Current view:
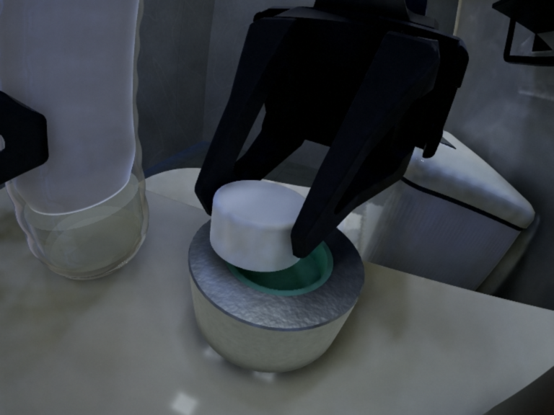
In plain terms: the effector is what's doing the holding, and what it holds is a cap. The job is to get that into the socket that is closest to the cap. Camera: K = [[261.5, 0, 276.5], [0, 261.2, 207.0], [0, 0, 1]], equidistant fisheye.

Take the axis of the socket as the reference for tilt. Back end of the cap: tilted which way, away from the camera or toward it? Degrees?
Away from the camera, 5°
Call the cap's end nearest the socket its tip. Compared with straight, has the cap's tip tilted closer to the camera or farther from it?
Closer to the camera.
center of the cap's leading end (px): (257, 240)
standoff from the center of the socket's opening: 3.4 mm
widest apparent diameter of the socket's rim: 99 px
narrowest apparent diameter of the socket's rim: 66 px
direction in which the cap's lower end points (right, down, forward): [-0.18, 0.87, 0.46]
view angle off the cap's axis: 55 degrees
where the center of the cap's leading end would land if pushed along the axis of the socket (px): (256, 248)
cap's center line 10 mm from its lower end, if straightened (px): (260, 214)
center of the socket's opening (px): (279, 252)
